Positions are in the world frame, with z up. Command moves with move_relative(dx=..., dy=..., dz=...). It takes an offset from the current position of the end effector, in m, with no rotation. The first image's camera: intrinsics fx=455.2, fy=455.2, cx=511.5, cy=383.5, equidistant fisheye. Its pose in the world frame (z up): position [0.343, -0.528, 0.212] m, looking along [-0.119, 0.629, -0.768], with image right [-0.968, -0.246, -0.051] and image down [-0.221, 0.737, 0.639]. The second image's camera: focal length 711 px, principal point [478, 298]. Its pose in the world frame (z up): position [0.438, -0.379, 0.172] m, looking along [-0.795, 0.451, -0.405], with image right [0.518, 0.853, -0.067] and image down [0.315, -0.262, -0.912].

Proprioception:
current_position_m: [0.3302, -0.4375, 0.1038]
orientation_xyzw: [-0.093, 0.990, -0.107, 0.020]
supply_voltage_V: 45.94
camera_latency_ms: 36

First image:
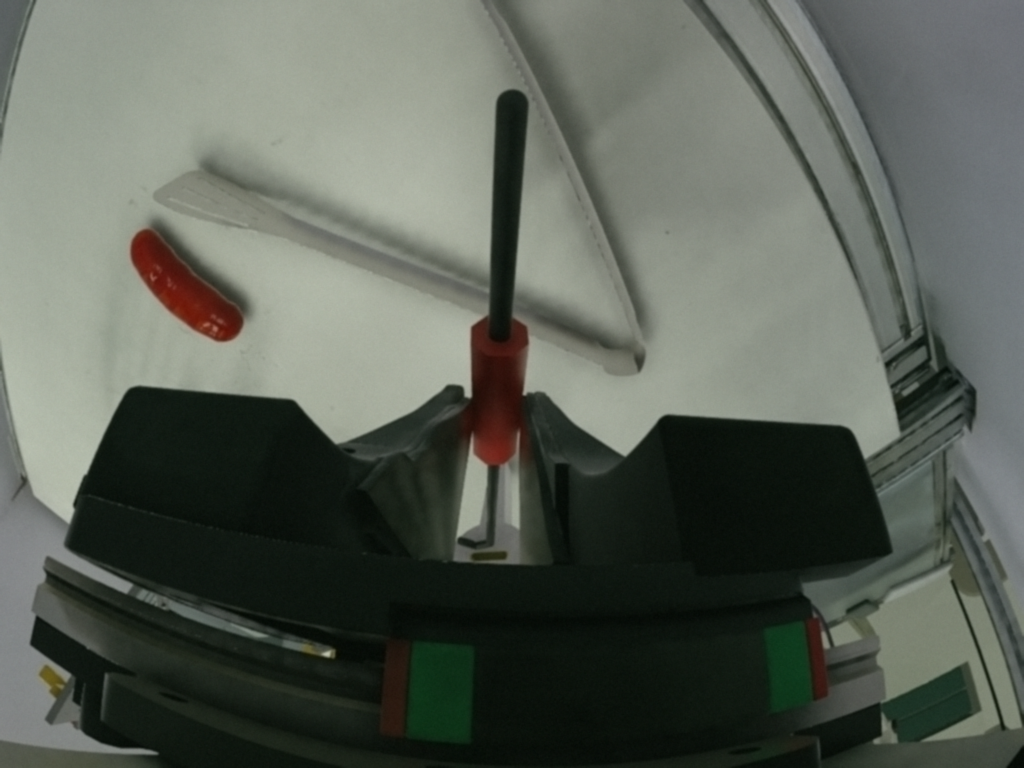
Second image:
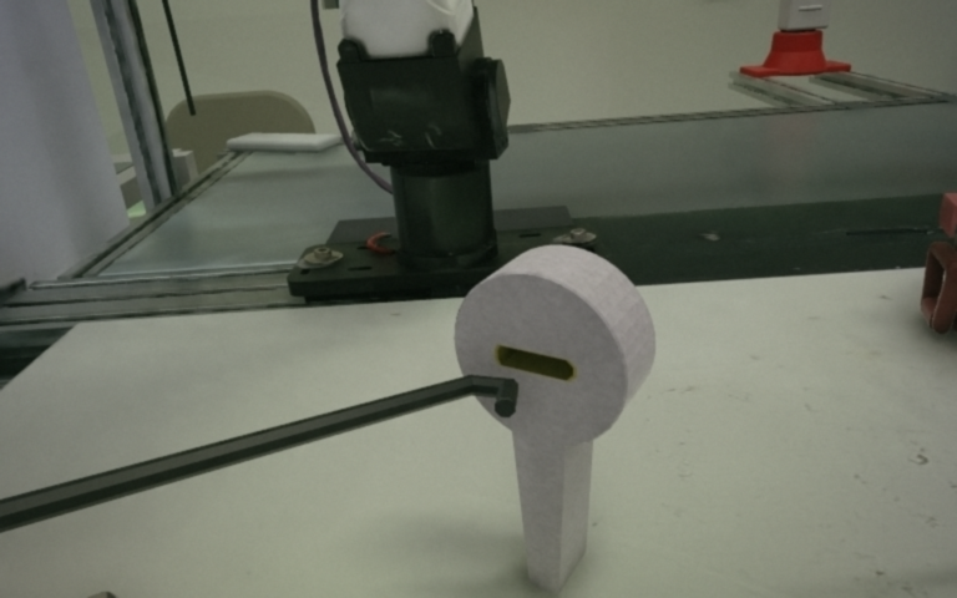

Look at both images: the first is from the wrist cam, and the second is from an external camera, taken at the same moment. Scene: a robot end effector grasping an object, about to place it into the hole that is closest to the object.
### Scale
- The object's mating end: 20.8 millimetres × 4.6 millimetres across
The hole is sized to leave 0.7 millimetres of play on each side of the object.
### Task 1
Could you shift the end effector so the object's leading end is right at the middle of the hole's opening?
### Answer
move_relative(dx=-0.0096, dy=0.0123, dz=-0.0021)
